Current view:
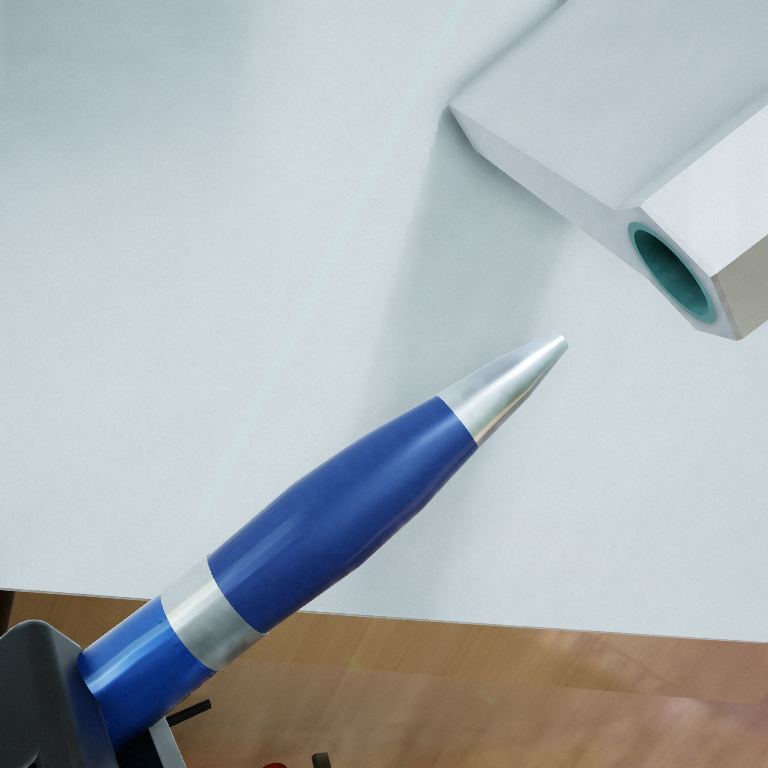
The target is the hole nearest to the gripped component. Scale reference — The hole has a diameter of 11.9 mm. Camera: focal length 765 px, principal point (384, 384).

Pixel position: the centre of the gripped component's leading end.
(561, 339)
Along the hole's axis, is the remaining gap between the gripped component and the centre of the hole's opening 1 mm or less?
No
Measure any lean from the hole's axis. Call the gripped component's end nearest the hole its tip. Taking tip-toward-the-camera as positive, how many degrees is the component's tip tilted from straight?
-10 degrees
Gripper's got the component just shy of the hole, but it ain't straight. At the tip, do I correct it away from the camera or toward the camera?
Toward
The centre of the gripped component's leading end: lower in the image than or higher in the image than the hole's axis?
Higher
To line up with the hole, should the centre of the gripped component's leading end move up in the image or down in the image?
Down
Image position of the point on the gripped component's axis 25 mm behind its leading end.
(385, 478)
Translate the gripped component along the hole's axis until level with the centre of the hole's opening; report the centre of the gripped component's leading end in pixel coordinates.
(661, 262)
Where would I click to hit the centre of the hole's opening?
(670, 273)
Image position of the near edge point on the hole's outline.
(683, 263)
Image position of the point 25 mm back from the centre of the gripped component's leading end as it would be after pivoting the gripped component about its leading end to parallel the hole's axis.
(387, 474)
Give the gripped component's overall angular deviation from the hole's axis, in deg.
10°
